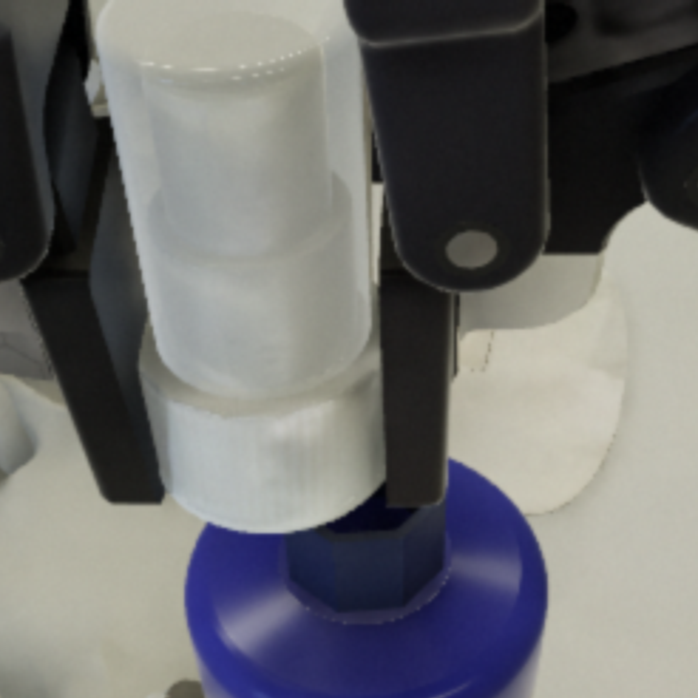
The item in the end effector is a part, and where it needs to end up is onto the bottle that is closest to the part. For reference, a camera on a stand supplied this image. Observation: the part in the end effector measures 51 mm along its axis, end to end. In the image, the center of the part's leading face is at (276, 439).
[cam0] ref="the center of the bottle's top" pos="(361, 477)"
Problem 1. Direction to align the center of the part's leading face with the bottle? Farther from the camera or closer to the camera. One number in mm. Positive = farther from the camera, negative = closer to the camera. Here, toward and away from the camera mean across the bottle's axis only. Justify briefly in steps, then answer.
Bottom at (276, 439), bottle at (361, 477)
Gap along the axis ≈ 14.7 mm
Pushed straight on, it lands at (286, 522)
Its miss has a component of 39.4 px closer to the camera
Scale that way ≈ 6.01 px/mm
Offset = 39.4 / 6.01 = 6.6 mm
Answer: +6.6

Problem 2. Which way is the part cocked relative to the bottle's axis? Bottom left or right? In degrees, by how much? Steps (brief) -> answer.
Bottom at (276, 439)
50 mm back along its center line: (227, 20)
If it were straight, that would be at (229, 18)
The difference has a component of 2.4 px left
At about 12.13 px/mm, that's 2.4 / 12.13 = 0.2 mm
Its tail end leans asin(0.2 / 50) = 0° that way
Answer: 0°

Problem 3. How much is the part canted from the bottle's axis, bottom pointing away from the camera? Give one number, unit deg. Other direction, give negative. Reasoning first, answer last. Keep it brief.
If it were straight, the part would be seen about 44° from end-on
It's seen about 44° from end-on
Its tail end leans 44 - 44 = 0°
Answer: 0
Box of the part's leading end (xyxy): [154, 357, 398, 534]
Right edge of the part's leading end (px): (398, 430)
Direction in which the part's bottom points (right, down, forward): [0.03, 0.68, 0.73]
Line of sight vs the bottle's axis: 42°
